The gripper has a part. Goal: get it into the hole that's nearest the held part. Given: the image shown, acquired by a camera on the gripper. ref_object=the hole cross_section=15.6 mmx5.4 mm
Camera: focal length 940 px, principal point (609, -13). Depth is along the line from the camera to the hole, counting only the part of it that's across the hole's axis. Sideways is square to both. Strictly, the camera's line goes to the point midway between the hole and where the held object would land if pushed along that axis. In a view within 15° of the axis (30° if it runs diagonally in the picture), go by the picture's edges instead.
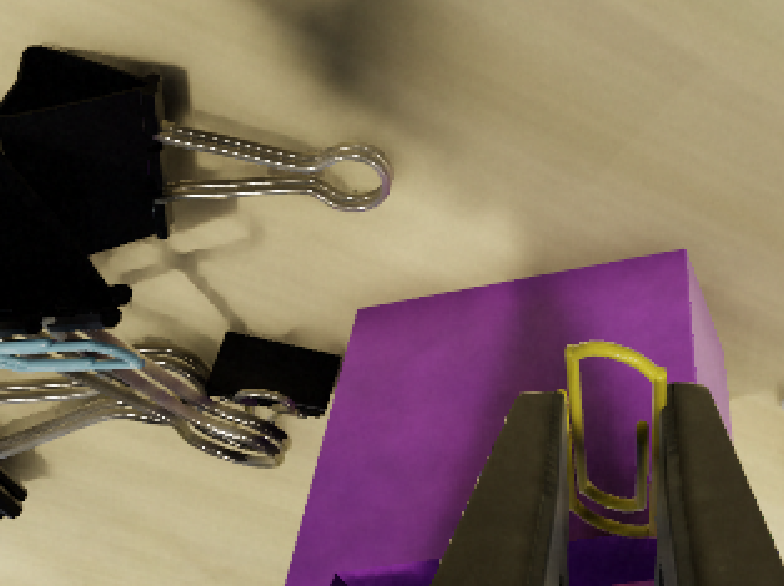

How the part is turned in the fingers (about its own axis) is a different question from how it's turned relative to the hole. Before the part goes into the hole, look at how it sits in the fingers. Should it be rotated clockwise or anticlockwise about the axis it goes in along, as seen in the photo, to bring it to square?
It should be rotated anticlockwise.
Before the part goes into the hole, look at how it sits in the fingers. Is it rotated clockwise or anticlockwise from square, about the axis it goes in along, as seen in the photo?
It's rotated clockwise from square.
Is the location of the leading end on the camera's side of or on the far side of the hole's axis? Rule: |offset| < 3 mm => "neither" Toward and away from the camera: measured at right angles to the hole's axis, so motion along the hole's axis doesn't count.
neither
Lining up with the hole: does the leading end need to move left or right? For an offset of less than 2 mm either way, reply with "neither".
Left
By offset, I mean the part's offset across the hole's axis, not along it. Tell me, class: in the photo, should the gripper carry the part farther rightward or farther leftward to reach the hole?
It should carry it farther leftward.
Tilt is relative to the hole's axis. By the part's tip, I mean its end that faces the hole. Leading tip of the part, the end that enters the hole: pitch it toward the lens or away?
Toward the lens
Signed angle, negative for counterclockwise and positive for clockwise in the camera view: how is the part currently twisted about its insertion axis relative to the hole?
17°
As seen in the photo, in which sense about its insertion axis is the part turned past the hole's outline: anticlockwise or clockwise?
clockwise
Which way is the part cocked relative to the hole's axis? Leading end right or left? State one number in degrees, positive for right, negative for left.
-10
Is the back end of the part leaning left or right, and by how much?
Right, 10°
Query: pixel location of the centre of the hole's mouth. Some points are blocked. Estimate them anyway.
(598, 561)
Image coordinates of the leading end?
(612, 529)
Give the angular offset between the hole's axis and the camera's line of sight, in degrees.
29
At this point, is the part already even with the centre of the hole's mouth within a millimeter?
Yes
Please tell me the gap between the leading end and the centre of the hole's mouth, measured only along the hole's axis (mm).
0.9
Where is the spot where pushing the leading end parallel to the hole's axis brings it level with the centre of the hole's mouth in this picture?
(615, 533)
